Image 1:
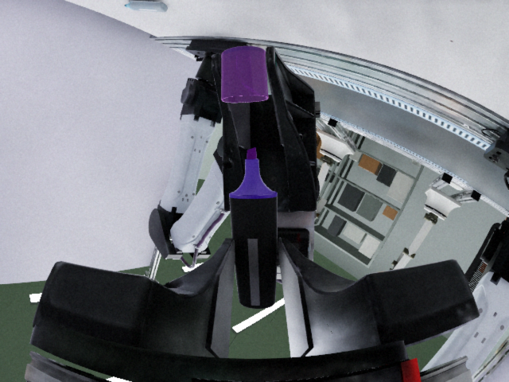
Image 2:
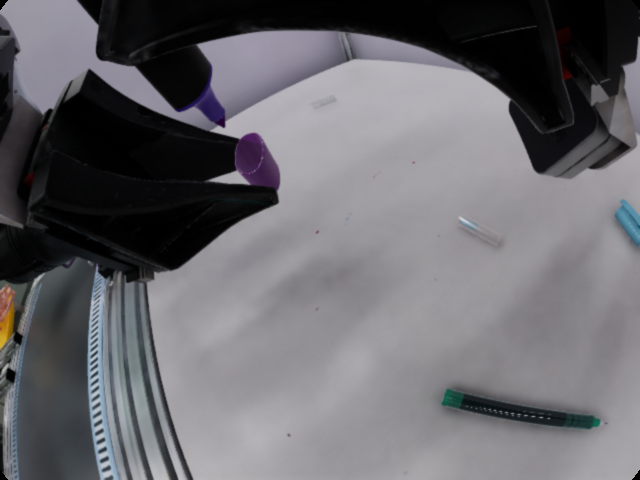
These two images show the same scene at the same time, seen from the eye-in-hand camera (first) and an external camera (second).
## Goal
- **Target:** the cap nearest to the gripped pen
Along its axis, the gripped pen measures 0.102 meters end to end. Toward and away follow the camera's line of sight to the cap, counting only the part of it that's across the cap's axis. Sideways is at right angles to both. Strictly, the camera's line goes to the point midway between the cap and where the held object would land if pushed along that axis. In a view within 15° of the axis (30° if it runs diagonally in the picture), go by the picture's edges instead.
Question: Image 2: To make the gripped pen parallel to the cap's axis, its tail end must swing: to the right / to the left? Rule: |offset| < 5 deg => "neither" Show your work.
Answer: Leading end at [224, 124]
30 mm back along its center line: [187, 78]
If it were straight, that would be at [189, 77]
The difference has a component of 3.0 px to the left
At about 2.79 px/mm, that's 3.0 / 2.79 = 1.1 mm
Its tail end leans asin(1.1 / 30) = 2° that way, so its leading end points to the right
Answer: neither
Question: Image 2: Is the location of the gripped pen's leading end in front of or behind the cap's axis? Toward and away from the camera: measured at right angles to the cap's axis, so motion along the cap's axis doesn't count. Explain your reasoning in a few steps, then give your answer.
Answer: Image 2: leading end at [224, 124], cap at [248, 152]
Image 1: leading end at [251, 147], cap at [244, 99]
Let g be the gap along the axis, d the offset away from image 2's camera, and s the offset to the right in image 2
s ≈ -1.3 mm
In image 2 it looks 16.9 mm out along the axis: 0.67 g + 0.74 d + 0.01 s = 16.9
In image 1 it looks 27.1 mm out along the axis: 0.97 g + 0.14 d - 0.2 s = 27.1
Solving: g = 28.0 mm, d = -2.5 mm
Answer: in front
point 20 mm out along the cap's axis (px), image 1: [245, 133]
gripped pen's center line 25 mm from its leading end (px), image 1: [253, 191]
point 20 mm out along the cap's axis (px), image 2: [232, 129]
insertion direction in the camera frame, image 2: [0.17, 0.27, 0.95]
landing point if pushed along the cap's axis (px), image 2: [249, 157]
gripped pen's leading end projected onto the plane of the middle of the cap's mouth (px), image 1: [250, 98]
